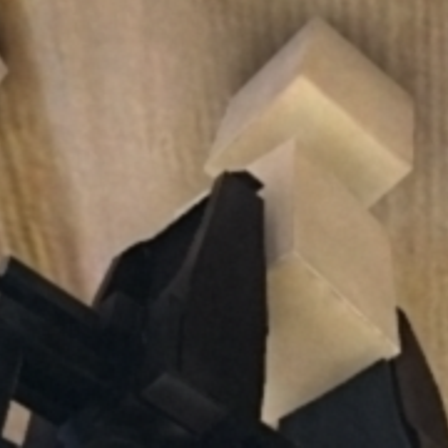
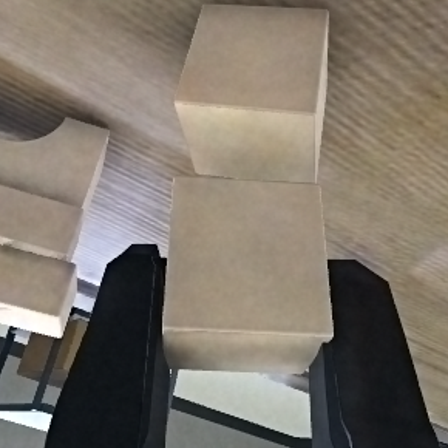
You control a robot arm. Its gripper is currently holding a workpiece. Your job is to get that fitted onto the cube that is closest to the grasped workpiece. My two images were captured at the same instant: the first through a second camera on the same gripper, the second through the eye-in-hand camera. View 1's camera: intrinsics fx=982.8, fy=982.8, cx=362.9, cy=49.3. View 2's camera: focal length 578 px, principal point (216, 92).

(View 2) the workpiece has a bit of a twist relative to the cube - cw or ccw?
cw
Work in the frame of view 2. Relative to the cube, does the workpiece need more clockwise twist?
No.
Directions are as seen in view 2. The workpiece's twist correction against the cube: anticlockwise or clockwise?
The twist correction is anticlockwise.
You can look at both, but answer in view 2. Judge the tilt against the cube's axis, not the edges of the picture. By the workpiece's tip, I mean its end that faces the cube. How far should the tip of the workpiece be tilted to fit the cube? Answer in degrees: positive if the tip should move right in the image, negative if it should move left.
+10°
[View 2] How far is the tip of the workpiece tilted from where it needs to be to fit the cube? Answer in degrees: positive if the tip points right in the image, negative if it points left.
-10°
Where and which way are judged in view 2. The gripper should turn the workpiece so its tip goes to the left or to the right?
So the tip goes to the right.
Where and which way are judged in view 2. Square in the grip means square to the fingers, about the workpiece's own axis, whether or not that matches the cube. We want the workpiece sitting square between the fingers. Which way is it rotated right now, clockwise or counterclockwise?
Right now it's rotated clockwise, by 5°.
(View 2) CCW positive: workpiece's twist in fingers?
-5°
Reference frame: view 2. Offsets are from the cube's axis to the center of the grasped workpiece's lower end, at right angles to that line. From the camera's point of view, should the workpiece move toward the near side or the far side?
Toward the near side.
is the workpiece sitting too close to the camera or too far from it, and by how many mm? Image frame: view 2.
too far from the camera, 5 mm
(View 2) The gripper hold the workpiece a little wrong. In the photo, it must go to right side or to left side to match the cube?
Left side
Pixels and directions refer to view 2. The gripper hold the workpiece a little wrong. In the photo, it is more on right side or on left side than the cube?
Right side
